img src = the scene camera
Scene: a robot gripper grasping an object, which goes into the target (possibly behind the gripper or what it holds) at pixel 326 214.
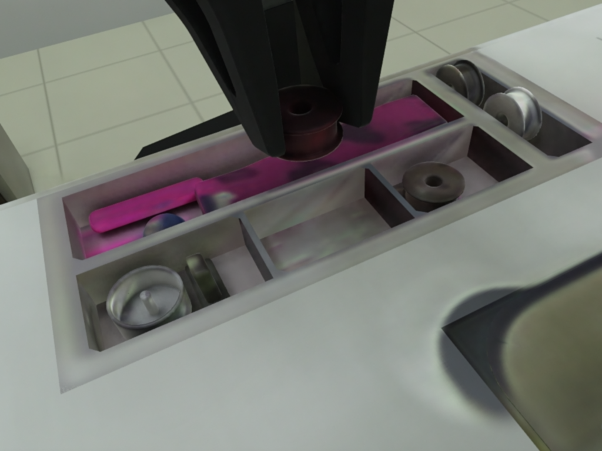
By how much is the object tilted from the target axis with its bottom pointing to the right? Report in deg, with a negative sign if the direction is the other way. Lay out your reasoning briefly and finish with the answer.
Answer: Bottom at [302, 135]
10 mm back along its center line: [299, 101]
If it were straight, that would be at [299, 101]
The difference has a component of 0.2 px to the right
At about 4.17 px/mm, that's 0.2 / 4.17 = 0.0 mm
Its upper end leans asin(0.0 / 10) = 0° that way
Final answer: 0

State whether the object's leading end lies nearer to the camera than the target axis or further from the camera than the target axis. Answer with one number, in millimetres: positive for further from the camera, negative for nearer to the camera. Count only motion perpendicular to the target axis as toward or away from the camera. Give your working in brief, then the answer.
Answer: Bottom at [302, 135], target at [326, 214]
Gap along the axis ≈ 31.8 mm
Pushed straight in, it lands at [311, 222]
Its miss has a component of 6.3 px nearer to the camera
Scale that way ≈ 2.34 px/mm
Offset = 6.3 / 2.34 = 2.7 mm
Final answer: -2.7

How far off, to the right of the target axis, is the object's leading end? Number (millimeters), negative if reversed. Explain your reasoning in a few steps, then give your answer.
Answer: Bottom at [302, 135], target at [326, 214]
Gap along the axis ≈ 31.8 mm
Pushed straight in, it lands at [311, 222]
Its miss has a component of 16.2 px to the left
Scale that way ≈ 3.29 px/mm
Offset = 16.2 / 3.29 = 4.9 mm
Final answer: -4.9
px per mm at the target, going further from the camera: 2.3
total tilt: 0 degrees
